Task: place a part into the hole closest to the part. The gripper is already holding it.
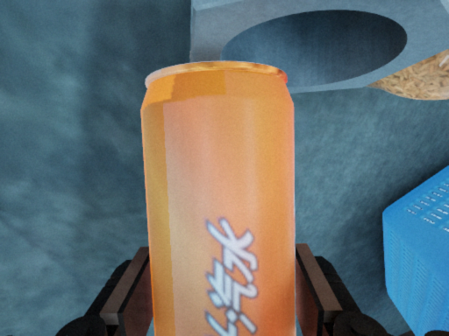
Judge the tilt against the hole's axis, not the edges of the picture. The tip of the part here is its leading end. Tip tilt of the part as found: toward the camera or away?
As found, the tip is tilted 6° toward the camera.
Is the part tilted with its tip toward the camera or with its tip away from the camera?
It's tilted 6° with its tip toward the camera.
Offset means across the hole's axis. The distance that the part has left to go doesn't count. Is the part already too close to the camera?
No
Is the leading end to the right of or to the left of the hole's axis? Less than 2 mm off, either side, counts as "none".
left
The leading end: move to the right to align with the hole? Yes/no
yes
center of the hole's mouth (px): (304, 60)
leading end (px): (216, 82)
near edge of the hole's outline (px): (327, 9)
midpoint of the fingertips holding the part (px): (223, 268)
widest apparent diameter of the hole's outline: 188 px
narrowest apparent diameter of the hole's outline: 74 px
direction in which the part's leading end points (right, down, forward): [-0.03, -1.00, -0.09]
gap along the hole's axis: 4.5 mm
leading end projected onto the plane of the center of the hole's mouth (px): (217, 69)
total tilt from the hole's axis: 6°
